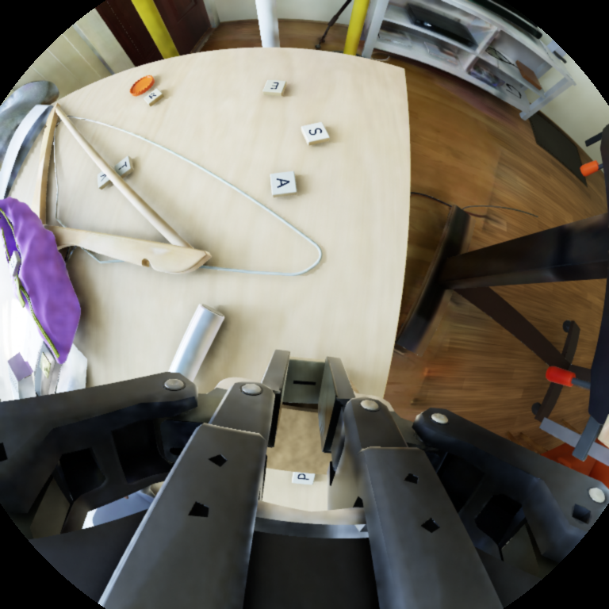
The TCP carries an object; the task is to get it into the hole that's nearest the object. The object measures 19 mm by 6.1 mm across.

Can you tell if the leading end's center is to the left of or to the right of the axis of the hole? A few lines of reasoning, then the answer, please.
Leading end at [299, 400], hole at [304, 404]
Gap along the axis ≈ 2.5 mm
Pushed straight in, it lands at [298, 405]
Its miss has a component of 5.5 px to the left
Scale that way ≈ 2.28 px/mm
Offset = 5.5 / 2.28 = 2.4 mm
=> left
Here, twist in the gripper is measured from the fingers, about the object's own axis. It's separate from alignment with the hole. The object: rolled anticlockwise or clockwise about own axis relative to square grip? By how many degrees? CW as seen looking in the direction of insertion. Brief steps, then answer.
Across its leading end, its midline runs from [277, 399] to [320, 401]
Square in the fingers, that would run from [277, 397] to [321, 403]
So it's rolled about 14° anticlockwise
=> anticlockwise, 14°
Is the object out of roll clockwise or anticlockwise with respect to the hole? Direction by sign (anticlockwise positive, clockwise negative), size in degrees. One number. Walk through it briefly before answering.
Across its leading end, its midline runs from [277, 399] to [320, 401]
Matched to the hole, that would run from [277, 397] to [321, 403]
So it's rolled about 13° anticlockwise
=> 13
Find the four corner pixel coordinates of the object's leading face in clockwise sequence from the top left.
[276, 396], [318, 399], [322, 404], [278, 402]
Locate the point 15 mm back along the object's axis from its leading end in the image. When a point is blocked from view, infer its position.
[304, 368]
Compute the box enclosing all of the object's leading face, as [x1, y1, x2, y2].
[276, 396, 322, 404]
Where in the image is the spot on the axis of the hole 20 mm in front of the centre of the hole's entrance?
[311, 362]
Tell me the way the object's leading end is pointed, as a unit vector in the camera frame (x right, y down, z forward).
[-0.16, 0.99, 0.00]
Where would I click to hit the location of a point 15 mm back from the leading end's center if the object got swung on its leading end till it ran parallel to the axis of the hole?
[305, 368]
